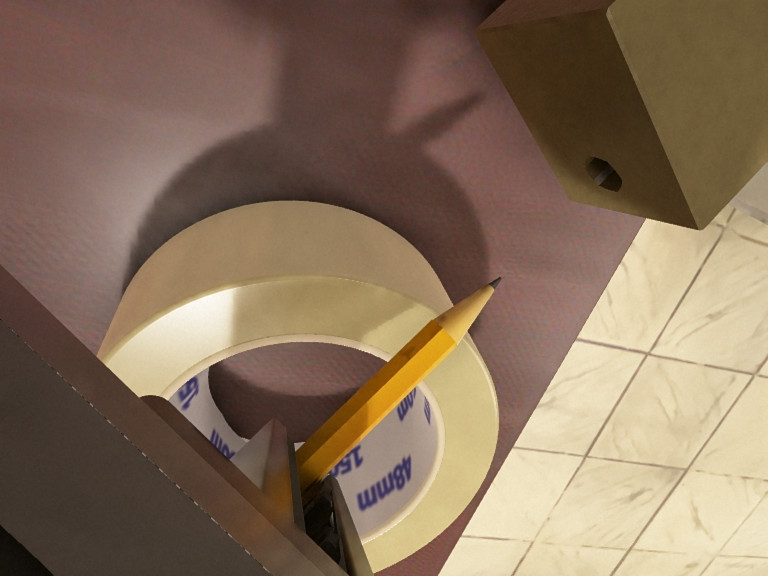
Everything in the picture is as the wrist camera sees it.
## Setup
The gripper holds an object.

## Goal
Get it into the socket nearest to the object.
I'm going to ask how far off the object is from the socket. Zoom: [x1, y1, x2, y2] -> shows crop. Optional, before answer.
[330, 80, 660, 410]
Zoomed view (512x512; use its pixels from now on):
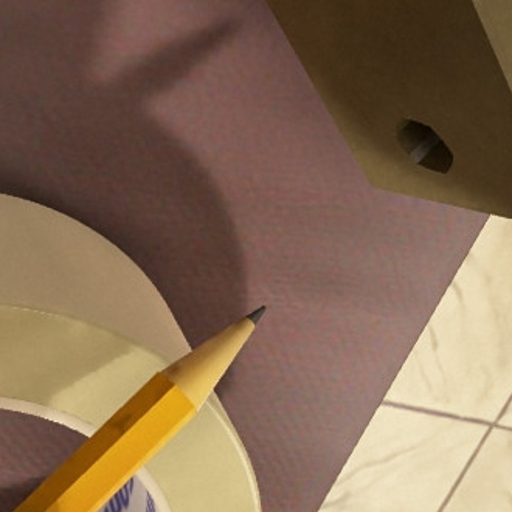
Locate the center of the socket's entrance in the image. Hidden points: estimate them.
(423, 146)
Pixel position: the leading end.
(265, 306)
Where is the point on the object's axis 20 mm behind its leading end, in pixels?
(161, 407)
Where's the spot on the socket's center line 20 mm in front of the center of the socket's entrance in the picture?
(330, 240)
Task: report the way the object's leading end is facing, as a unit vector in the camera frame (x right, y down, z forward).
[0.72, -0.68, 0.11]
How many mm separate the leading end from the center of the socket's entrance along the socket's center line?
34.8 mm
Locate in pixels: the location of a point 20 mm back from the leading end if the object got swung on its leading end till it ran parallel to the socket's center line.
(163, 410)
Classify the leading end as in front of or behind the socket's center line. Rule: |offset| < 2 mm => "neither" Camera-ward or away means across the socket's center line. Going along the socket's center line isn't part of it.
in front
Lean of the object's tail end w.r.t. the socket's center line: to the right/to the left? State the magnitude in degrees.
1 degree left
